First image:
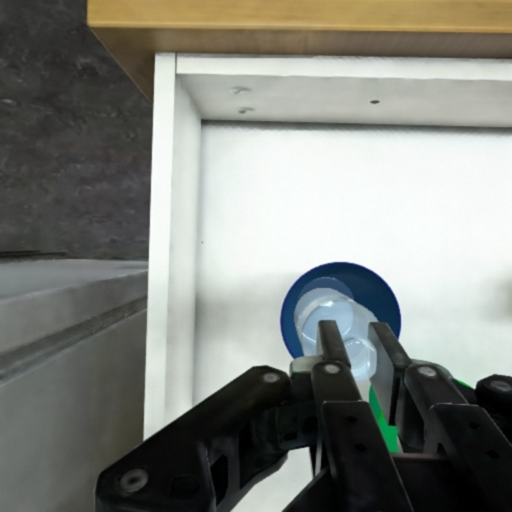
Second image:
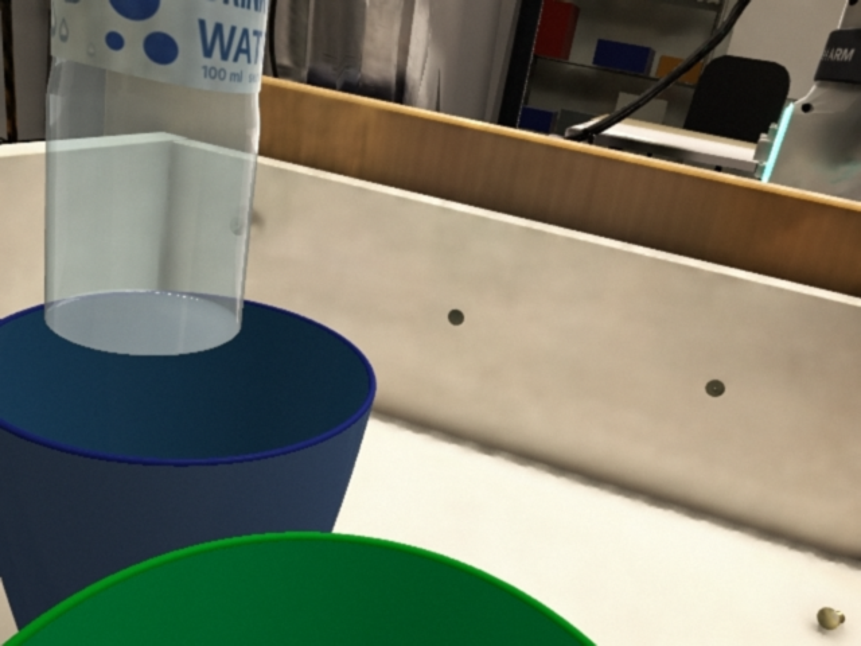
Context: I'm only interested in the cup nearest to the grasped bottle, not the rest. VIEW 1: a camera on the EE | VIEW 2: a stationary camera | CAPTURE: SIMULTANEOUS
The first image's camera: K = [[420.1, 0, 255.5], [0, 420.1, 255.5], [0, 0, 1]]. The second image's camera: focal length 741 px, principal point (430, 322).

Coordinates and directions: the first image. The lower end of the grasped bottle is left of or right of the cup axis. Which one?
left
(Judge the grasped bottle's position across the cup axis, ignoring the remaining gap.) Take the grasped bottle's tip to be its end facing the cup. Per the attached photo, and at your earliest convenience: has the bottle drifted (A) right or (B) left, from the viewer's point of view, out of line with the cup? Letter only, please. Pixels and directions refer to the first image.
B
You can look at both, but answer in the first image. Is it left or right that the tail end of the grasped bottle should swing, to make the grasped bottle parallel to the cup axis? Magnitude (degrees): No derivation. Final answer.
right, 0.5 degrees
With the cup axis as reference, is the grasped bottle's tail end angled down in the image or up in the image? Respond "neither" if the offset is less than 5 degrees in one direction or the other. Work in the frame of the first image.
neither
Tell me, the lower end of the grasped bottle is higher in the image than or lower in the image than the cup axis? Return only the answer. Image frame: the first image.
higher
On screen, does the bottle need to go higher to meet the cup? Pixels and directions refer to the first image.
No
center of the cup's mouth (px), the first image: (340, 321)
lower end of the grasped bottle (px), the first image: (323, 316)
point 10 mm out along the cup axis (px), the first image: (343, 324)
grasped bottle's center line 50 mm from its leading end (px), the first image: (333, 330)
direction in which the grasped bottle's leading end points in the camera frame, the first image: [0.05, 0.00, 1.00]
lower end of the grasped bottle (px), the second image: (146, 323)
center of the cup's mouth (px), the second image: (185, 357)
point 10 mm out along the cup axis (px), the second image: (188, 311)
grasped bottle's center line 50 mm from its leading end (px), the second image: (159, 72)
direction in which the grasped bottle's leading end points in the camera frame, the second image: [-0.17, 0.93, 0.32]
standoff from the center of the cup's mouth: 3 mm
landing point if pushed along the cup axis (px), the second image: (146, 337)
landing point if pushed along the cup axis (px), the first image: (322, 316)
